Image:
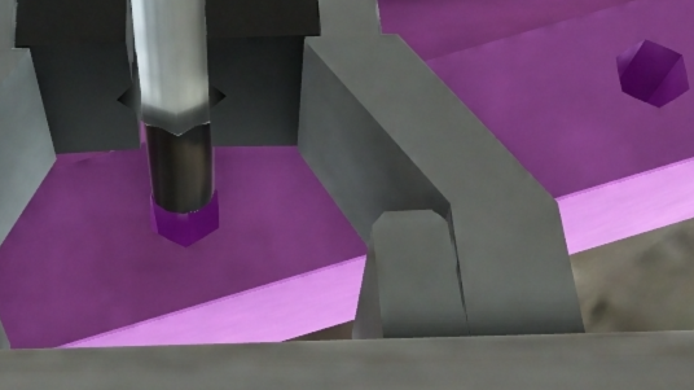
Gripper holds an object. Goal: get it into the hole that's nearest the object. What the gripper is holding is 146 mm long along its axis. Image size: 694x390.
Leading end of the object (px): (183, 198)
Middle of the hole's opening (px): (184, 210)
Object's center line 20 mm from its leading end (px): (174, 52)
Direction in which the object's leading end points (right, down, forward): [0.06, 0.78, 0.62]
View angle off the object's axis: 46°
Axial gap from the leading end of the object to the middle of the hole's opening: 26.6 mm
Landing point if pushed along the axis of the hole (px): (191, 266)
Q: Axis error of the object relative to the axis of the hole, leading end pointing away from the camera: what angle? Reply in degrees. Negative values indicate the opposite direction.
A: -27
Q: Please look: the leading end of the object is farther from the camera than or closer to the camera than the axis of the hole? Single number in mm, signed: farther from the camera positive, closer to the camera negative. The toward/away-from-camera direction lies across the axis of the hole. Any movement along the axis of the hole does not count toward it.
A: -7.6
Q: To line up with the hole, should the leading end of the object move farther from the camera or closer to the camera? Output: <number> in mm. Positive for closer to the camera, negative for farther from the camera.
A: -7.6
